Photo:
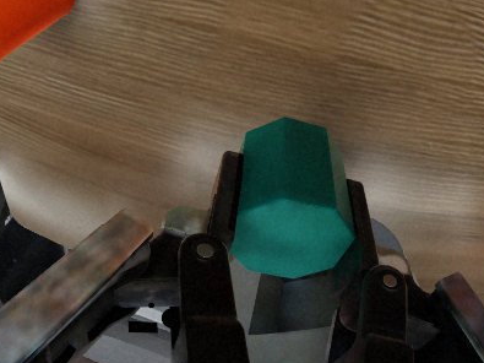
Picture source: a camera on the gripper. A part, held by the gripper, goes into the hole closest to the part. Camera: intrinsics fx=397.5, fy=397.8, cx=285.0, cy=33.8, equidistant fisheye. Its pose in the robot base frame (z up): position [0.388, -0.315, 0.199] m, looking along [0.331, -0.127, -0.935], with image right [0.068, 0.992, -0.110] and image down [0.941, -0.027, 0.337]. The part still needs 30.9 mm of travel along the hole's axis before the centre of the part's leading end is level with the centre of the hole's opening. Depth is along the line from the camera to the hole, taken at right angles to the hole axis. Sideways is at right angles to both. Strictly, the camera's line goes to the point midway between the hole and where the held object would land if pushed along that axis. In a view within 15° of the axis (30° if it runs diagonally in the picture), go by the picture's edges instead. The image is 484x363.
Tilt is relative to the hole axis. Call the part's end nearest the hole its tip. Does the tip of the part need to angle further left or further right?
Further left

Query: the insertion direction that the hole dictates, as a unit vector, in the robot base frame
[0.93, 0.36, 0.00]

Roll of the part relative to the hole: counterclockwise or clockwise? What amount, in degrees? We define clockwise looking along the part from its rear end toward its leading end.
counterclockwise, 5 deg

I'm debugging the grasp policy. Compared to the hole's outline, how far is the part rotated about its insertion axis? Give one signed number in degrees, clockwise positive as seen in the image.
-5°

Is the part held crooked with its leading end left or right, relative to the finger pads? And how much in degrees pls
right, 45 deg

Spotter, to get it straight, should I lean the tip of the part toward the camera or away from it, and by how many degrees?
Toward the camera, 3°

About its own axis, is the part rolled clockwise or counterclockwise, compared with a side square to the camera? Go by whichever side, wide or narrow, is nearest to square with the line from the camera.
clockwise

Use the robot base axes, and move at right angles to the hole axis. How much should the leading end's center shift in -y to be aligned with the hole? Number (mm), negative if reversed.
17.2

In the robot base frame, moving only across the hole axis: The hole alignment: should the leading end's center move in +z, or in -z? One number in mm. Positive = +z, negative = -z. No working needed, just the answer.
2.8

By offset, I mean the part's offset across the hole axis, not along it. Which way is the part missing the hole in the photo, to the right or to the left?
It's missing it to the right.

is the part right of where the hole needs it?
yes

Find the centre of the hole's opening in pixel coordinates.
[299, 287]

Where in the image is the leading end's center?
[311, 229]

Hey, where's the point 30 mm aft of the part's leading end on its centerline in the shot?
[272, 175]

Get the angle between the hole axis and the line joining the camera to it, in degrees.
42 deg

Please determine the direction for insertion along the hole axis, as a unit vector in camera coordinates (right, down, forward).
[0.42, 0.87, 0.26]

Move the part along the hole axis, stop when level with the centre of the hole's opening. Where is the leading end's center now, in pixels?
[341, 274]
